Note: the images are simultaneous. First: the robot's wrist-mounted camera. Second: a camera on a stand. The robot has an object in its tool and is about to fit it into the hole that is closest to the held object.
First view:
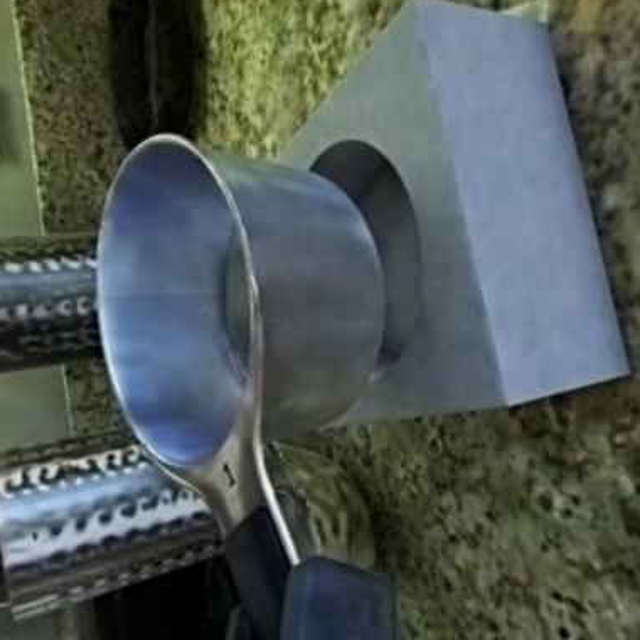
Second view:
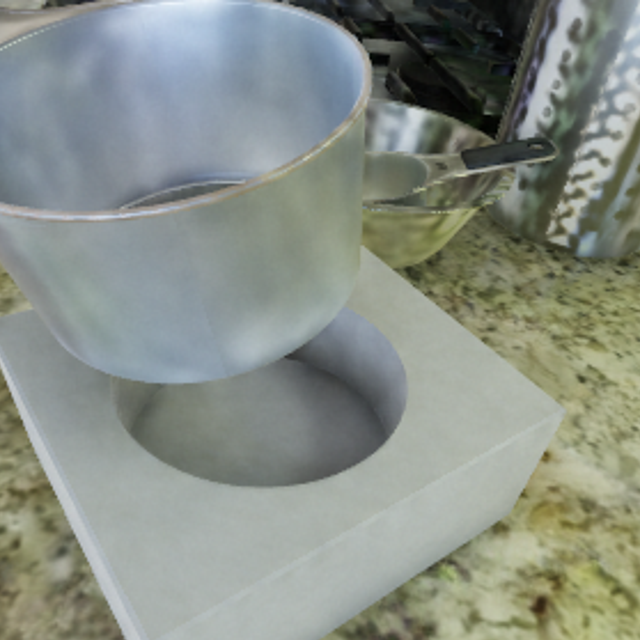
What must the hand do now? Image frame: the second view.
Swing the object's back end 10° right and 6° away from the camera, pivoting on its leading end. Move the object 15.3 mm right and 7.4 mm toward the camera. Then guide it straight in.
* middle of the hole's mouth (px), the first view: [344, 266]
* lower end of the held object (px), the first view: [294, 304]
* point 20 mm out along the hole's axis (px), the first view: [295, 269]
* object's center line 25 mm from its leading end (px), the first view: [227, 306]
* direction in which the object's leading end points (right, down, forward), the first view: [0.74, -0.11, 0.66]
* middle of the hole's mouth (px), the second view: [264, 370]
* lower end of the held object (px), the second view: [205, 268]
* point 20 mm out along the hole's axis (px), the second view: [266, 314]
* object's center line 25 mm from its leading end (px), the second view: [179, 180]
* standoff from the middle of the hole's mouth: 28.7 mm
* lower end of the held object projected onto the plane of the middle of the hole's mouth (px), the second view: [210, 353]
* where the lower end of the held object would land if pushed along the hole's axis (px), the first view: [367, 295]
